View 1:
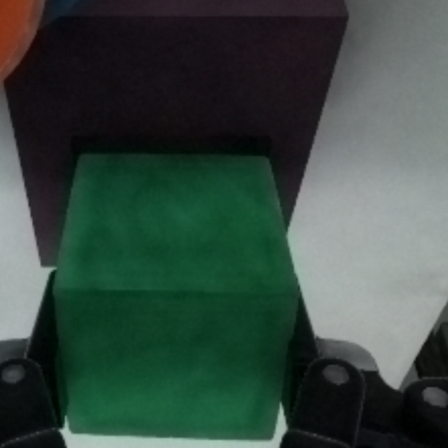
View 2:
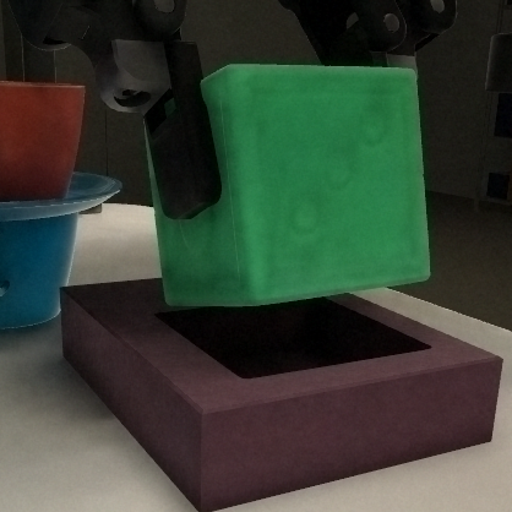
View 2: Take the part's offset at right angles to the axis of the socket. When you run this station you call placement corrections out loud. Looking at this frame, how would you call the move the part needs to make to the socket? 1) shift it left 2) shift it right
1

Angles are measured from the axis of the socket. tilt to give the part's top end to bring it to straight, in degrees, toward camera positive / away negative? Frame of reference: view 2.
+12°

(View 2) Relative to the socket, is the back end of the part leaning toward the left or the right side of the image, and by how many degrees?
Toward the left side, 9 degrees

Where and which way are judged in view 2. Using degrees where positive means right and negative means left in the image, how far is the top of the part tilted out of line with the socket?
-9°

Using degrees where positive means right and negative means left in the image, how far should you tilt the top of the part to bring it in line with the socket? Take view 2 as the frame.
9°
